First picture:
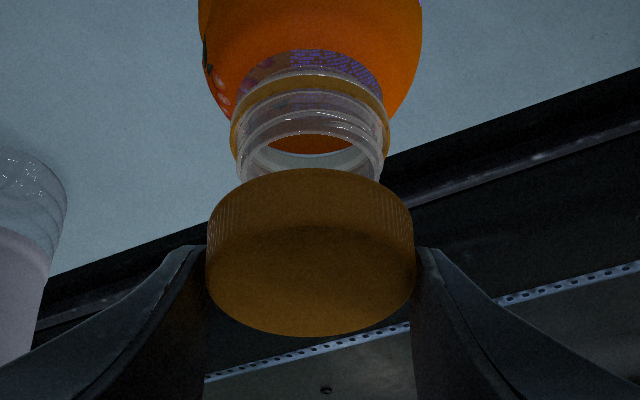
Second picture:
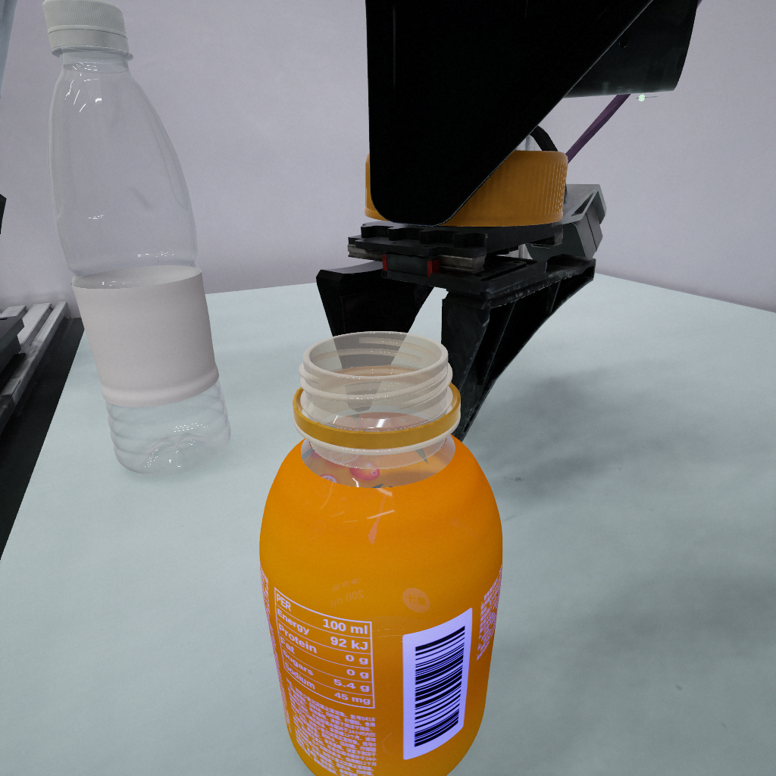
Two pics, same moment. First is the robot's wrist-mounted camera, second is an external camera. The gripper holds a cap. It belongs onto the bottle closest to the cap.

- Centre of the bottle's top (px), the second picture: [375, 351]
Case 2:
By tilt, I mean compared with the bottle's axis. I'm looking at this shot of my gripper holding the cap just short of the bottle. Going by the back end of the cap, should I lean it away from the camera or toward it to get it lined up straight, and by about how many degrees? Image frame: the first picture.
Away from the camera, 1.9°
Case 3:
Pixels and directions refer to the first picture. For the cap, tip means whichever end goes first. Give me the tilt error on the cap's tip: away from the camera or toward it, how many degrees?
Away from the camera, 1.9°
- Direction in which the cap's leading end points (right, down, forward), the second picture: [-0.01, 0.92, 0.40]
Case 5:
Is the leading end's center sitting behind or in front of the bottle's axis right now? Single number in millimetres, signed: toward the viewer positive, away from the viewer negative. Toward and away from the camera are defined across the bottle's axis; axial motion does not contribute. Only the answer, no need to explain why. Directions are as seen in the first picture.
18.7
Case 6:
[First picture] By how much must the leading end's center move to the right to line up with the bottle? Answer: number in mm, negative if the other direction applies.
0.0
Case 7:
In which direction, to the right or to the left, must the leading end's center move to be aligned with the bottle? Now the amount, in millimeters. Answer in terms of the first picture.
0.0 mm
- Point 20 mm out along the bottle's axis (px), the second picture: [372, 263]
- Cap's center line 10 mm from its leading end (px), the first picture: [311, 279]
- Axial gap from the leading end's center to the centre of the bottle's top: 29.7 mm
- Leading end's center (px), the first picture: [310, 235]
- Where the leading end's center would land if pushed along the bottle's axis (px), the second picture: [457, 352]
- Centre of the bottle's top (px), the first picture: [310, 178]
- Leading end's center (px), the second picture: [461, 215]
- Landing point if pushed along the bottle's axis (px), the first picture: [310, 124]
